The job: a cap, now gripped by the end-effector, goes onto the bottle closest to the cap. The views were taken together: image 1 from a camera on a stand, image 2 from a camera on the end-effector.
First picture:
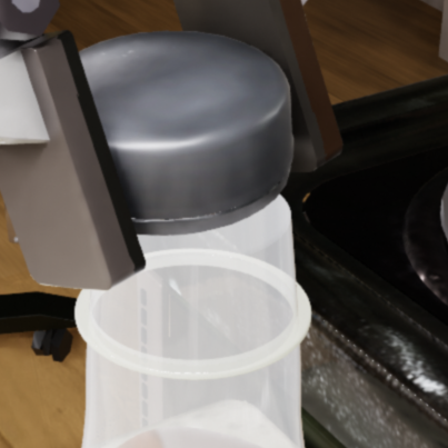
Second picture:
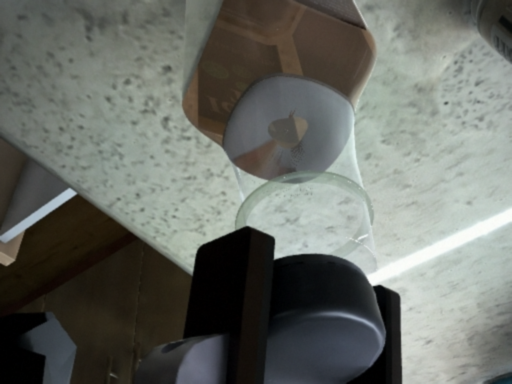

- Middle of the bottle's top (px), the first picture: [193, 210]
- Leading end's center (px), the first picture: [166, 169]
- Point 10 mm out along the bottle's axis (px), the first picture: [193, 153]
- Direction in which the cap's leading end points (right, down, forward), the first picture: [0.07, 0.81, 0.59]
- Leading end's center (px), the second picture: [293, 303]
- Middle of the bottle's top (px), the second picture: [318, 277]
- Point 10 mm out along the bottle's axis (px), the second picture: [325, 310]
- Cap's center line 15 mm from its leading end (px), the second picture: [307, 356]
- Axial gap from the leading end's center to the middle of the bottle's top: 4 mm
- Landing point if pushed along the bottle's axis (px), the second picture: [291, 291]
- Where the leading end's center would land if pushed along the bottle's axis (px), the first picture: [166, 190]
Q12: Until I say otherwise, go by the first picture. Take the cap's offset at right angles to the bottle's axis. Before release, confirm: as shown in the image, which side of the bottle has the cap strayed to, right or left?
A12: Left
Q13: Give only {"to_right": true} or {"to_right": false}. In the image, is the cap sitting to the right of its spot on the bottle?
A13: {"to_right": false}
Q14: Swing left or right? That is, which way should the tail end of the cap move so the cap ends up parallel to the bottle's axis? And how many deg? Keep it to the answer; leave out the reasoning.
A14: Right, 1°
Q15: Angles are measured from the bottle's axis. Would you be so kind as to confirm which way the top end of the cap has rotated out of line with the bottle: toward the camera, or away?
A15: Toward
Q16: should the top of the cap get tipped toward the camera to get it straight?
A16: no
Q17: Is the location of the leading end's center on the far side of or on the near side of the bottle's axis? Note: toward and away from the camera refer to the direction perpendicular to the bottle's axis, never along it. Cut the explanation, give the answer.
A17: Far side
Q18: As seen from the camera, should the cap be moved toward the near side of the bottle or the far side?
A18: near
